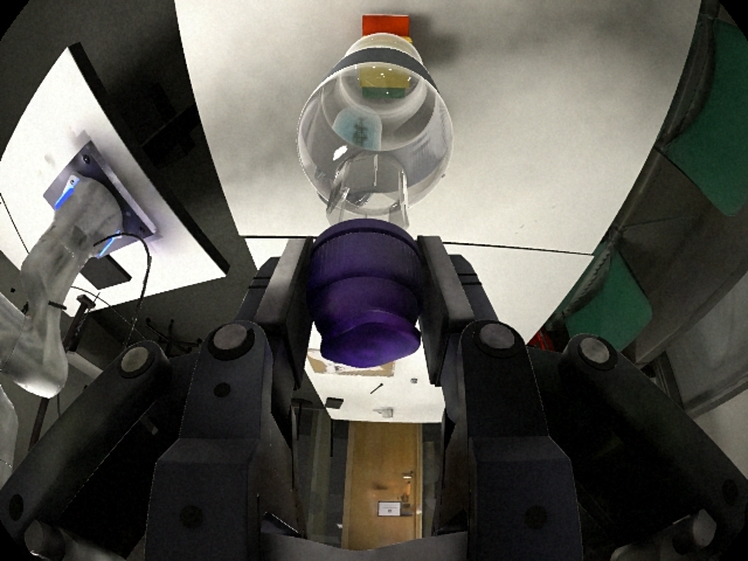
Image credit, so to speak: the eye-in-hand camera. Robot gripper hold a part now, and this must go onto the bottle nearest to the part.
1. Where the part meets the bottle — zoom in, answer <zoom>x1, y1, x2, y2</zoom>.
<zoom>260, 130, 520, 390</zoom>
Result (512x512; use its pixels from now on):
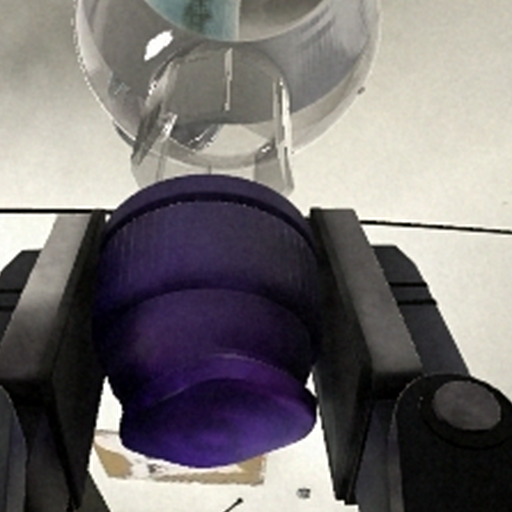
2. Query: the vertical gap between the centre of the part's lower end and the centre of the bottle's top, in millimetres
14.9
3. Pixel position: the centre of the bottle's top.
[212, 177]
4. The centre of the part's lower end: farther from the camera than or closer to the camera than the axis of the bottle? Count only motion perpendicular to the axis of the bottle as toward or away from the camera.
Farther
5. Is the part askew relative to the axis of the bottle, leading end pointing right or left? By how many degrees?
4° left
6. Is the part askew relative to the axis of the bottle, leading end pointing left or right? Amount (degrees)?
4° left
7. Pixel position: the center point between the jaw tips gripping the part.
[207, 266]
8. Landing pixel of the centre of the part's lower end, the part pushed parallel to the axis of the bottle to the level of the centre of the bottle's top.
[213, 190]
